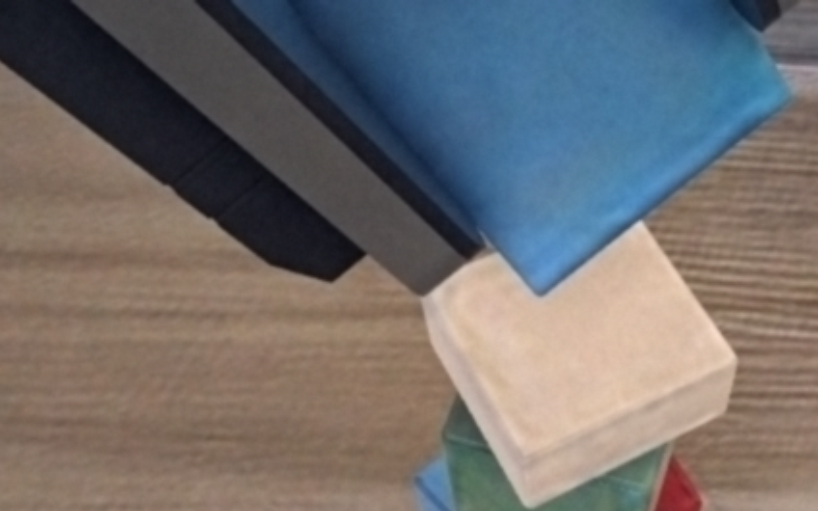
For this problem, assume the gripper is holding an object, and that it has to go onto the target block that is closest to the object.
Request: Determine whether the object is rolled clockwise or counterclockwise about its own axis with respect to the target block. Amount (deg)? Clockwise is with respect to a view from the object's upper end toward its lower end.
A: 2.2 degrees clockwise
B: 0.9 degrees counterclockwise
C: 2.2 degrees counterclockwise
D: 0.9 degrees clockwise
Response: C
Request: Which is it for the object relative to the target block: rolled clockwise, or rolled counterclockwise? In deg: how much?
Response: Counterclockwise, 2.2 degrees
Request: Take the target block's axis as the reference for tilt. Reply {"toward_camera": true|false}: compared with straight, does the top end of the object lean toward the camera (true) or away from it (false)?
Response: {"toward_camera": true}
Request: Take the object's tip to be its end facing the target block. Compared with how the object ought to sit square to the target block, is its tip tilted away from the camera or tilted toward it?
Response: Away from the camera
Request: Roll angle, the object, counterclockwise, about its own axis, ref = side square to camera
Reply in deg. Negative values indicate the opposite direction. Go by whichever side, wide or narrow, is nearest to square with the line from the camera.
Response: 2.8
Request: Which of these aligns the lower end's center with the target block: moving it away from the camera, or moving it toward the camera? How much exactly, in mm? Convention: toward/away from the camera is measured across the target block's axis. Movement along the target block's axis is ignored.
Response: Toward, 0.3 mm
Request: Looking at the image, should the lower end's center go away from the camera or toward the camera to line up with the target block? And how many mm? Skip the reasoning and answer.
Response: Toward, 0.3 mm
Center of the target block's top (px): [578, 318]
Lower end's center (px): [583, 96]
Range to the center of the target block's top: 13.6 cm
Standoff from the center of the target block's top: 36.2 mm
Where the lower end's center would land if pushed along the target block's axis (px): [578, 316]
